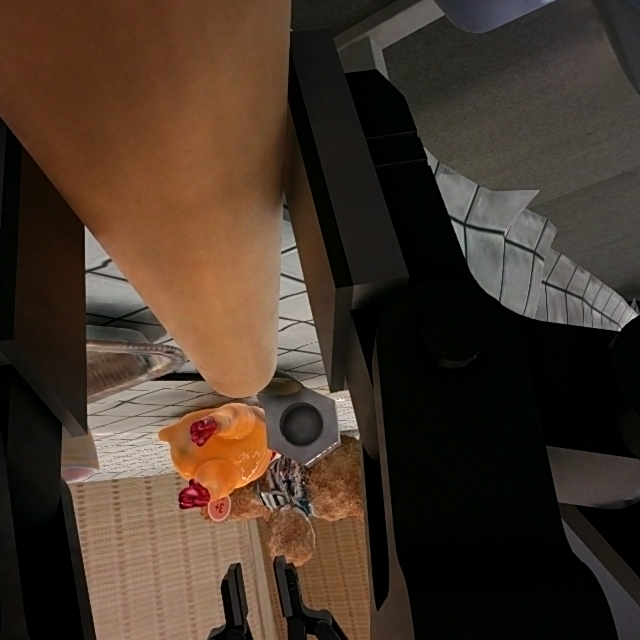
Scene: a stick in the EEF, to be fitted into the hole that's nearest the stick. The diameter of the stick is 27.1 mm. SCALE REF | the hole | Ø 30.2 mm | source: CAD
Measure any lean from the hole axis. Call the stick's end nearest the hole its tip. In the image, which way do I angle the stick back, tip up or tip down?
Tip down
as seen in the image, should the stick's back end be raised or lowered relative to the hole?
it should be raised.
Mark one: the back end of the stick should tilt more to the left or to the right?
left
